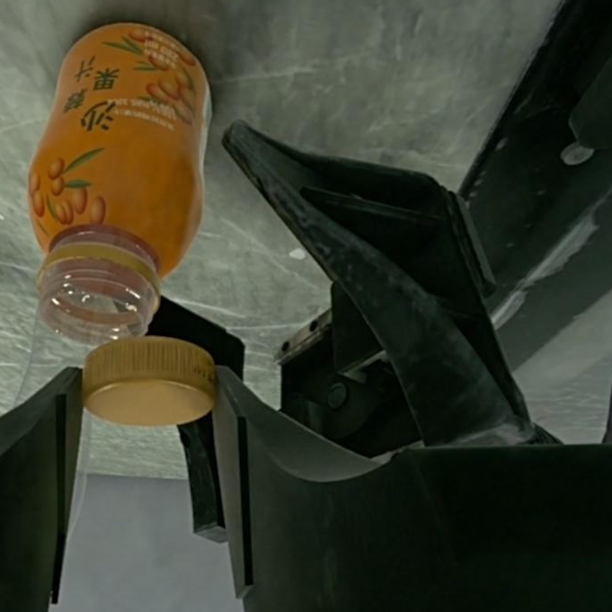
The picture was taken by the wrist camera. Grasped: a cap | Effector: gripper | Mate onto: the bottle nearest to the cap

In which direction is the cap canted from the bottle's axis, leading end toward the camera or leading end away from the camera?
Away
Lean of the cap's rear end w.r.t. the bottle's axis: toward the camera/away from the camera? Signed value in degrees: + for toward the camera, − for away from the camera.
+2
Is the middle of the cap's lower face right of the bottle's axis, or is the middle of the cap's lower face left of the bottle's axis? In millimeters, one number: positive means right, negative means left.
+19.4
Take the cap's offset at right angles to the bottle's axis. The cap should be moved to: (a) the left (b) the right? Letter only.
a
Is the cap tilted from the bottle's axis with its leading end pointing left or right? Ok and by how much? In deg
Left, 5 degrees
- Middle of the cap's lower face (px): [149, 367]
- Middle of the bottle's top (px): [93, 322]
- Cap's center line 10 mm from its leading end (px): [148, 397]
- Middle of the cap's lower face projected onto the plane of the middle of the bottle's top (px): [153, 332]
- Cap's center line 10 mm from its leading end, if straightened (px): [145, 397]
